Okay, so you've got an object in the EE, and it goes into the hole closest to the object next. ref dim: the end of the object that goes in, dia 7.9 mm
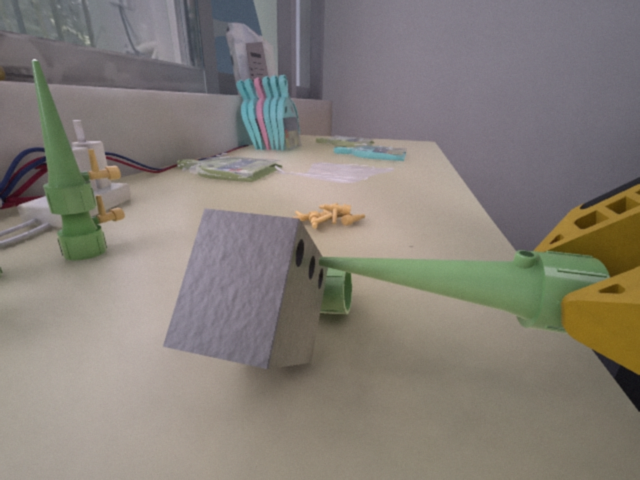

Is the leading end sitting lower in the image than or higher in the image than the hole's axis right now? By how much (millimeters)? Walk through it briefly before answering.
Leading end at (317, 260), hole at (311, 267)
Gap along the axis ≈ 1.4 mm
Pushed straight in, it lands at (314, 260)
Its miss has a component of 7.6 px up in the image
Scale that way ≈ 2.3 px/mm
Offset = 7.6 / 2.3 = 3.3 mm
Answer: Higher, 3.3 mm
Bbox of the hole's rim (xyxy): [308, 255, 315, 279]
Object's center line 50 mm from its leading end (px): (436, 276)
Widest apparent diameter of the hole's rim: 24 px
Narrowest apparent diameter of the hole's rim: 6 px
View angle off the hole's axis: 77°
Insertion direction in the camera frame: [-0.97, -0.12, 0.22]
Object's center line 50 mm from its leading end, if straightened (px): (436, 276)
